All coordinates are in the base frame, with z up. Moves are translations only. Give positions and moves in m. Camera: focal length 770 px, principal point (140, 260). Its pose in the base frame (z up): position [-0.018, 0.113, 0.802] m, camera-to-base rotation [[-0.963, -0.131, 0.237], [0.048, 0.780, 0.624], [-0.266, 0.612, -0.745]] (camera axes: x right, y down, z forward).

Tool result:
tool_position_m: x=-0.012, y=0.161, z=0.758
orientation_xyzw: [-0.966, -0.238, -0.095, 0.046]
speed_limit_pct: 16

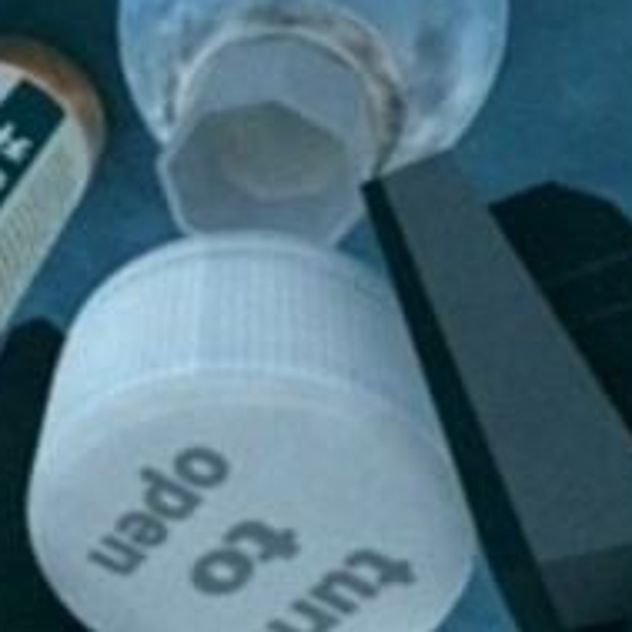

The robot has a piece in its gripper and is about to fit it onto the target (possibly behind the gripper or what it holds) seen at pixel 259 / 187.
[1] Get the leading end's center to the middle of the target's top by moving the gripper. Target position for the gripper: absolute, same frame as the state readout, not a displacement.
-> x=-0.008, y=0.163, z=0.724
